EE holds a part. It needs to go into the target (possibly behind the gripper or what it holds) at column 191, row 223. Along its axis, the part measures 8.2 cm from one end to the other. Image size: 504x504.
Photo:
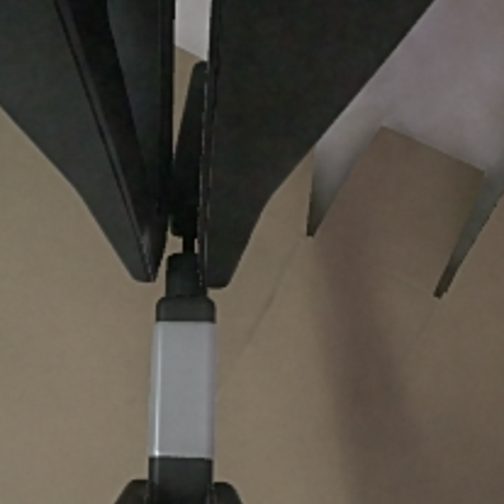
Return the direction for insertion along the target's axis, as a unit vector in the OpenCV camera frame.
[0.18, -0.93, 0.31]

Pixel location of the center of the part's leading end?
(189, 232)

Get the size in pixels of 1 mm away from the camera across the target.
2.4

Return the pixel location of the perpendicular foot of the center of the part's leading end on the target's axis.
(190, 231)

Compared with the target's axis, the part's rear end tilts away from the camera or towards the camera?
away

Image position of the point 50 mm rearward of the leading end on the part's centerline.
(181, 460)

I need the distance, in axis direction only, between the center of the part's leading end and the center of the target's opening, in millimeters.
2.0 mm

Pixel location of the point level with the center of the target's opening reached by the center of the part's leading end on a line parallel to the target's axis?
(190, 224)

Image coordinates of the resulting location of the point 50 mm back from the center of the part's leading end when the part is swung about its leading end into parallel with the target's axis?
(146, 455)

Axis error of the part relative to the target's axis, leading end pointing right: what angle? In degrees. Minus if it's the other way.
-8.2

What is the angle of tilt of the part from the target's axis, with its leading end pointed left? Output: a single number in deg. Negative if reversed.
+8.2
